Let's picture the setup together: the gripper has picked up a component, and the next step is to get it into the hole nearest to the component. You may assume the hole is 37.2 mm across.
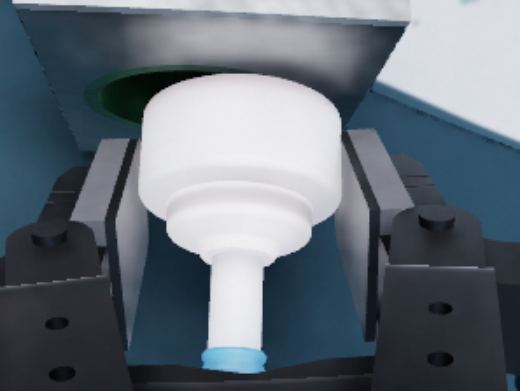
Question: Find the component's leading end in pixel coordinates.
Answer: (241, 122)

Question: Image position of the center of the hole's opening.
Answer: (197, 104)

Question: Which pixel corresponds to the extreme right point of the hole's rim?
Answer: (298, 108)

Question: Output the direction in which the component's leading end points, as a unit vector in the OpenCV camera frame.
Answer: [0.04, -0.87, 0.50]

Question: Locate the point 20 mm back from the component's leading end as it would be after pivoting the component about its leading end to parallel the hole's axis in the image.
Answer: (238, 233)

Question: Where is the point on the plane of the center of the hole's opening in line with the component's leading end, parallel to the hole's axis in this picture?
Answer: (242, 97)

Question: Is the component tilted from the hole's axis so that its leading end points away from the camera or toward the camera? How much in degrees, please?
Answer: 11° away

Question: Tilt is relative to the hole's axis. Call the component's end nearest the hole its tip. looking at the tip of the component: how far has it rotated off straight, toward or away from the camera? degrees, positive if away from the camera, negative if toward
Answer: +11°

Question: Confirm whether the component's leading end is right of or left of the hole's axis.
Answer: right

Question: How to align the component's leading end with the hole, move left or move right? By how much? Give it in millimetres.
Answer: 8 mm left

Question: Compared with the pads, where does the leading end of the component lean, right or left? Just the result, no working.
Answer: right

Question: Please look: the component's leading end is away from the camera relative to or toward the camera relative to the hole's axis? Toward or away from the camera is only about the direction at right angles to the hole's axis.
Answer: toward

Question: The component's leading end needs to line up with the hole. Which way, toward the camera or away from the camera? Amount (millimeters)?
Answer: 5 mm away

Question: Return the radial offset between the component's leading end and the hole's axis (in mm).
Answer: 10
